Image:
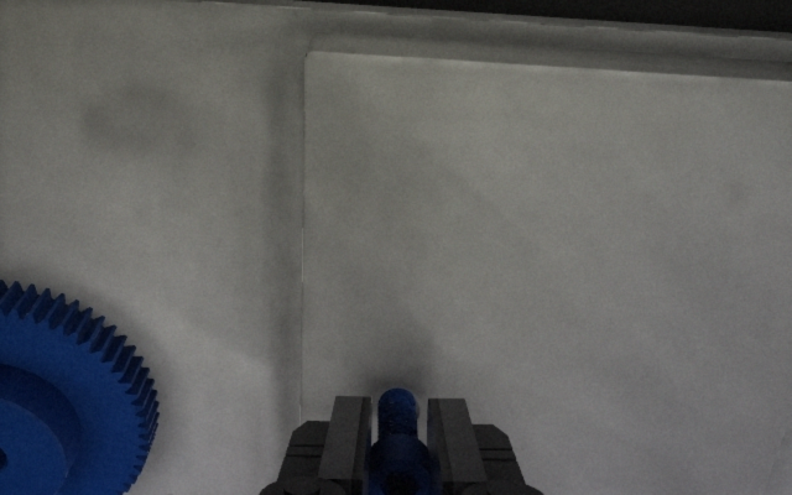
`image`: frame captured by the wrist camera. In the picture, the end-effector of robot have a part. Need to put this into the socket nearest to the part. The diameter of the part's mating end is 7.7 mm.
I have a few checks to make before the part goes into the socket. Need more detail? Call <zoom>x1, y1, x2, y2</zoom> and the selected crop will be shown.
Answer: <zoom>330, 315, 510, 495</zoom>
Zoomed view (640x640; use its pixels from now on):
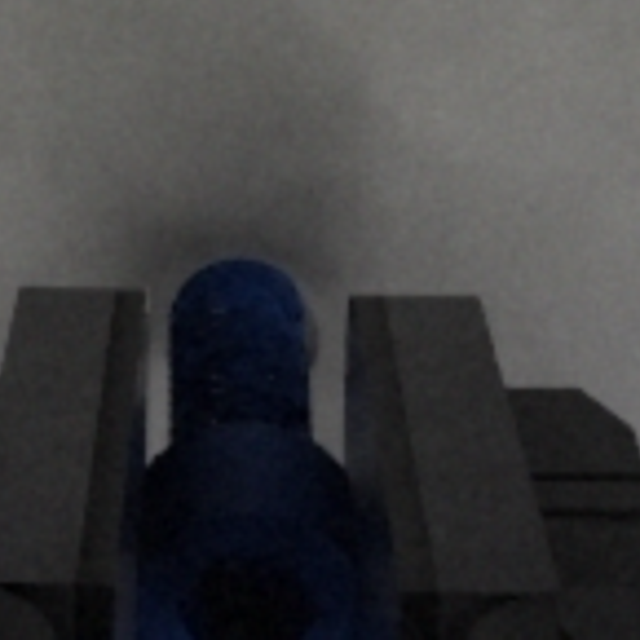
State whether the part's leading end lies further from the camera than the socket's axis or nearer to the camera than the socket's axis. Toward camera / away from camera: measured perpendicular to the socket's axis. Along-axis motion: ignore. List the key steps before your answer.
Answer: Leading end at (236, 313), socket at (240, 343)
Gap along the axis ≈ 1.1 mm
Pushed straight in, it lands at (236, 300)
Its miss has a component of 42.8 px nearer to the camera
Scale that way ≈ 13.53 px/mm
Offset = 42.8 / 13.53 = 3.2 mm
So: nearer
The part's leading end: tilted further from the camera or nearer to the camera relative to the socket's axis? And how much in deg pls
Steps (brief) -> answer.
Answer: Leading end at (236, 313)
20 mm back along its center line: (244, 530)
If it were straight, that would be at (239, 557)
The difference has a component of 26.0 px nearer to the camera
At about 14.59 px/mm, that's 26.0 / 14.59 = 1.8 mm
Its rear end leans asin(1.8 / 20) = 5° that way, so its leading end points further from the camera
So: further, 5°
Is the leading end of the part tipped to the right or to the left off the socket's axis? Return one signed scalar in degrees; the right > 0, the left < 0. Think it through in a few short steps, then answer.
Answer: Leading end at (236, 313)
20 mm back along its center line: (244, 530)
If it were straight, that would be at (239, 557)
The difference has a component of 5.1 px to the right
At about 19.26 px/mm, that's 5.1 / 19.26 = 0.3 mm
Its rear end leans asin(0.3 / 20) = 1° that way, so its leading end points to the left
So: -1
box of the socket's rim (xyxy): [163, 282, 317, 403]
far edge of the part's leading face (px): (237, 370)
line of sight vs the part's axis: 34°
